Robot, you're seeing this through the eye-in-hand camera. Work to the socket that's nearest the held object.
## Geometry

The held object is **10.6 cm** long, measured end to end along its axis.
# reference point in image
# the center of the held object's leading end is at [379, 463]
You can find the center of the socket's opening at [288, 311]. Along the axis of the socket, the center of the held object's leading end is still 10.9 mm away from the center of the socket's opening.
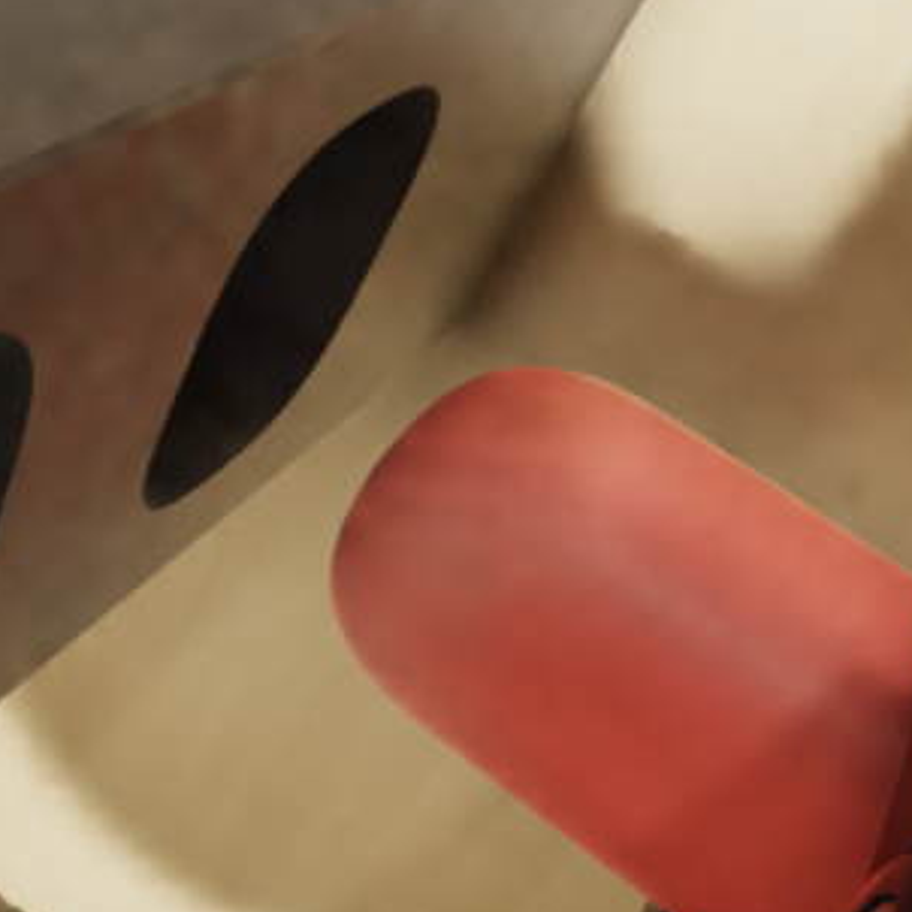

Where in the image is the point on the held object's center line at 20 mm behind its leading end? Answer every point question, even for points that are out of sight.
[582, 608]
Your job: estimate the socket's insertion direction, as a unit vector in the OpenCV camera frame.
[-0.78, -0.63, -0.01]
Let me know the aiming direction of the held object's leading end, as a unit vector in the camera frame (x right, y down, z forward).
[-0.81, -0.58, -0.08]
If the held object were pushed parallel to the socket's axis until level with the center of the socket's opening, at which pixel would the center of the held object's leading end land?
[272, 378]
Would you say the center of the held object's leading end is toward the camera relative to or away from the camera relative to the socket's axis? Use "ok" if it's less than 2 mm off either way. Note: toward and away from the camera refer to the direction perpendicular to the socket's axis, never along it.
away
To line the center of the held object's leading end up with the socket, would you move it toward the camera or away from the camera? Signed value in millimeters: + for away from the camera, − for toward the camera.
-9
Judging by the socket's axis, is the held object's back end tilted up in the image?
yes
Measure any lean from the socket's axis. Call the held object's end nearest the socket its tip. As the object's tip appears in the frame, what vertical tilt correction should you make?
Tip tilted up
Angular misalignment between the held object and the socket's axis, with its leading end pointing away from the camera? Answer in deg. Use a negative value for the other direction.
-4
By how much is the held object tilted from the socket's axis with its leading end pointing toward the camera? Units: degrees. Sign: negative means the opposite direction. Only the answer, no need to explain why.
4
